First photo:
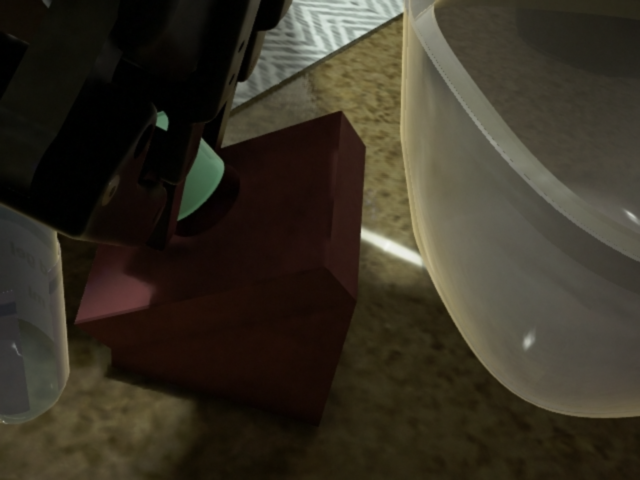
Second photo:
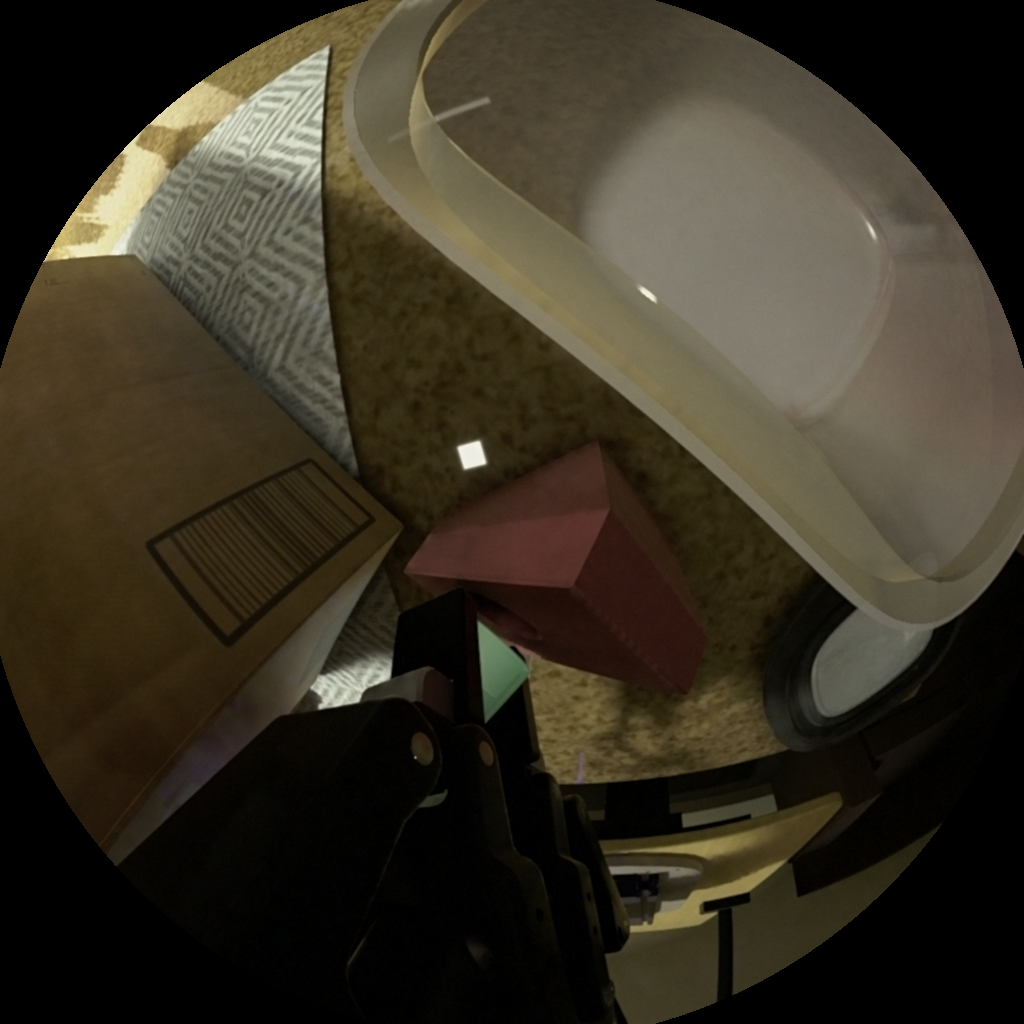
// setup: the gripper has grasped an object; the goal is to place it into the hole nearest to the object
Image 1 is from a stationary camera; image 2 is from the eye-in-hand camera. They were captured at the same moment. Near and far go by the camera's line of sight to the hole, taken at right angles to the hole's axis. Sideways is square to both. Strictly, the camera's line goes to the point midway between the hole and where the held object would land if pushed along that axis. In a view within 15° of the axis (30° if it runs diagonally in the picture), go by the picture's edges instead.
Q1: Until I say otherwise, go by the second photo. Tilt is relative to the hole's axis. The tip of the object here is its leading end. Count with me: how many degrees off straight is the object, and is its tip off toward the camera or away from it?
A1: 2.0 degrees, toward the camera.
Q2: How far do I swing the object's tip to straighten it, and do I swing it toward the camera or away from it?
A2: 2.0°, away from the camera
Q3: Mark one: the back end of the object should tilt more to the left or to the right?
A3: right
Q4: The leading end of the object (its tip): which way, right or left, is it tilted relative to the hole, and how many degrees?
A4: Right, 12.3°
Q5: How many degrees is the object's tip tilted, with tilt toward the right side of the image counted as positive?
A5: 12.3°
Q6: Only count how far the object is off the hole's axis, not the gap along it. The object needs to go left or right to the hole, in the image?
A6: Left
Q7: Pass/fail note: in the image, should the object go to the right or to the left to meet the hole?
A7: To the left
